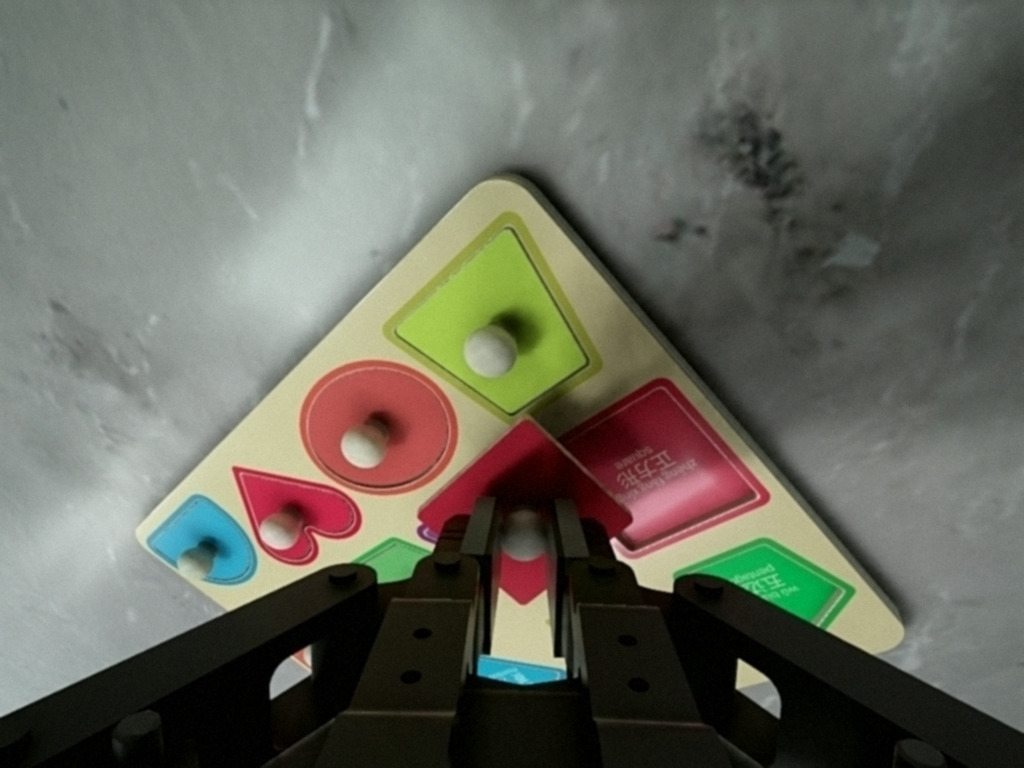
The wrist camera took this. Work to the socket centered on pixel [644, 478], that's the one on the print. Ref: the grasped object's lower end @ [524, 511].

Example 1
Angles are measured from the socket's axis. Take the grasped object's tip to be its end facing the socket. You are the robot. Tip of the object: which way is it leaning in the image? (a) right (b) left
b

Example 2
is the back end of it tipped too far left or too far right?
right

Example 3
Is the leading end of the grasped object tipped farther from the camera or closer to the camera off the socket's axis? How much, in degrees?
Farther, 13°

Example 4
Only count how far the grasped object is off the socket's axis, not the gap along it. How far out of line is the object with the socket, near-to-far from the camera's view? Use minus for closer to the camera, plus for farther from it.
+7.8 mm

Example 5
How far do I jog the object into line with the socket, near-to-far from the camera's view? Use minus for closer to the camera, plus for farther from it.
-7.8 mm

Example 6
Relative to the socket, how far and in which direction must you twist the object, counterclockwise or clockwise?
Twist it 2° clockwise.

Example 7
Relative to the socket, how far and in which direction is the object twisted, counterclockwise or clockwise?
It's twisted 2° counterclockwise.
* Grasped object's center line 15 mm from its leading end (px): [524, 545]
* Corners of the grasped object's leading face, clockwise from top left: [415, 509], [526, 411], [634, 514], [523, 600]
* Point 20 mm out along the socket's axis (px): [641, 530]
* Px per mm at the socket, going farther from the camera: 2.8
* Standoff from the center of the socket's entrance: 15.0 mm
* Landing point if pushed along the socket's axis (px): [535, 476]
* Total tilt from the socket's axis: 17°
